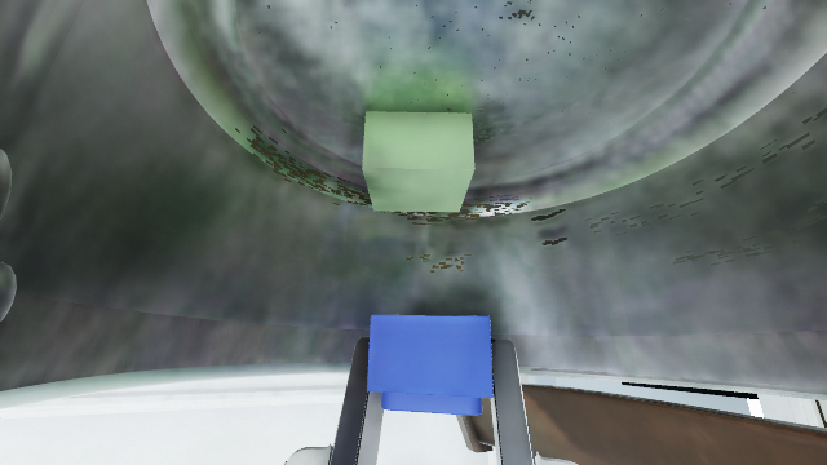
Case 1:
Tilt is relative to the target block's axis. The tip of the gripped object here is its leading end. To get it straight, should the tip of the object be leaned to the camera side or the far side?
Lean it 3.3° to the far side.
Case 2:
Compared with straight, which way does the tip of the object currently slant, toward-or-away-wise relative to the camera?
Toward the camera
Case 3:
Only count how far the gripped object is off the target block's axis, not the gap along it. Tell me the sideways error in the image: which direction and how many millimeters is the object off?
Right, 5 mm
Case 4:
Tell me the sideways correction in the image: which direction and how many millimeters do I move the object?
Left, 5 mm
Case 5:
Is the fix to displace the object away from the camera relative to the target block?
No
